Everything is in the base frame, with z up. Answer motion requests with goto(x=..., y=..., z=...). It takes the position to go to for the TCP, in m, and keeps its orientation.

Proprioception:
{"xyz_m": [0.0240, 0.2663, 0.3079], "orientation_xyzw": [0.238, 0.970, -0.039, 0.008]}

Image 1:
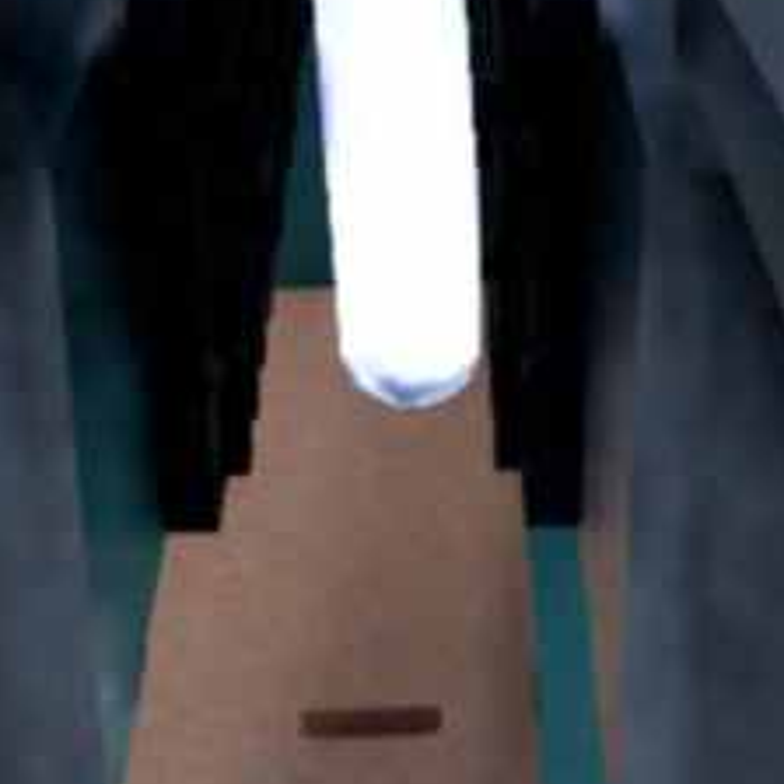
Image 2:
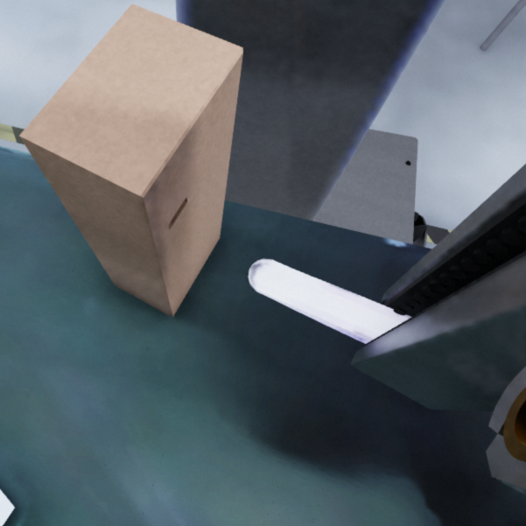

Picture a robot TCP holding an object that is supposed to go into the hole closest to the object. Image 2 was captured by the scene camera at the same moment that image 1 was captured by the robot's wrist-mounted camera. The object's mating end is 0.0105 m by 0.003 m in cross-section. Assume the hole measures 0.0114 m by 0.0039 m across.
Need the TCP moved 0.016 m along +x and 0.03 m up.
goto(x=0.0400, y=0.2663, z=0.3379)
